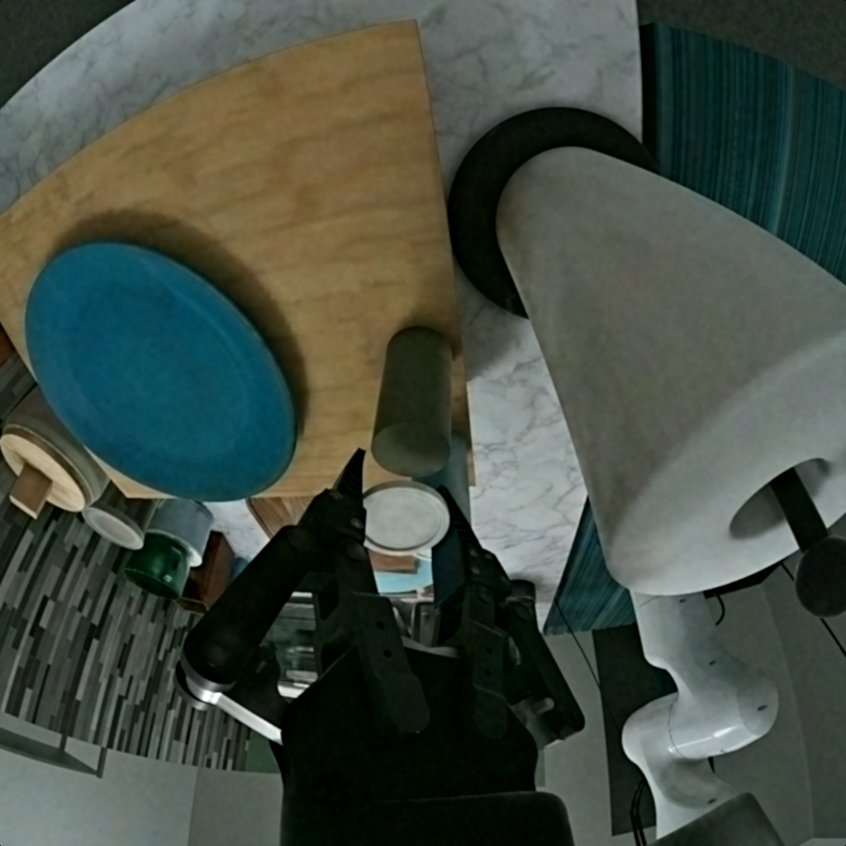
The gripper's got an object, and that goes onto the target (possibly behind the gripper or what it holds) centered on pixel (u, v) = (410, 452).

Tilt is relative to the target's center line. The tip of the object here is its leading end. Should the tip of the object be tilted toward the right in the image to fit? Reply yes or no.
yes

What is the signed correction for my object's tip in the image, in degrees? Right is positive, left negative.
4°

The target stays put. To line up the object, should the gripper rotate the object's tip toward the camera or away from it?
Rotate the tip 13° toward the camera.

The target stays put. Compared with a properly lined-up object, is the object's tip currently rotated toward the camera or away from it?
The tip is rotated 13° away from the camera.

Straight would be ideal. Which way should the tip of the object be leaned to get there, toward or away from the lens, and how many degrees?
Toward the lens, 13°

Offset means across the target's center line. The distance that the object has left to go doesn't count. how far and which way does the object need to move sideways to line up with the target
3 mm right

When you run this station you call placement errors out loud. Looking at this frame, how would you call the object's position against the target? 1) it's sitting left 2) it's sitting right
1

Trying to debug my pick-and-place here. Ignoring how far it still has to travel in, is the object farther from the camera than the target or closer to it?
Farther
